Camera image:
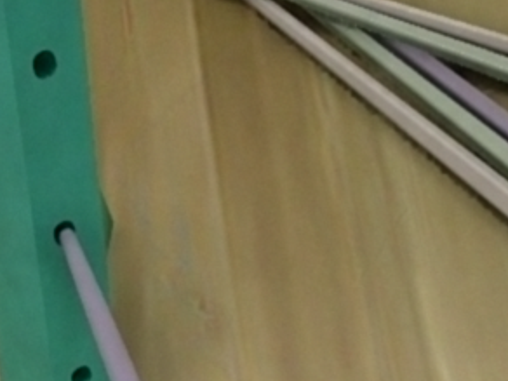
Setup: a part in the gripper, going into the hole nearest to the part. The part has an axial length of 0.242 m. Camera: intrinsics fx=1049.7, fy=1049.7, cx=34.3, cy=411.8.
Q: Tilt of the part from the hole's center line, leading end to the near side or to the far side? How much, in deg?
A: far side, 14 degrees
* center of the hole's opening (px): x=64, y=233
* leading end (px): x=66, y=235
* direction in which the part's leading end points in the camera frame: [-0.14, -0.56, 0.82]
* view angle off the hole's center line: 35 degrees
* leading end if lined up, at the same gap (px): x=68, y=235
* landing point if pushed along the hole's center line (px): x=62, y=233
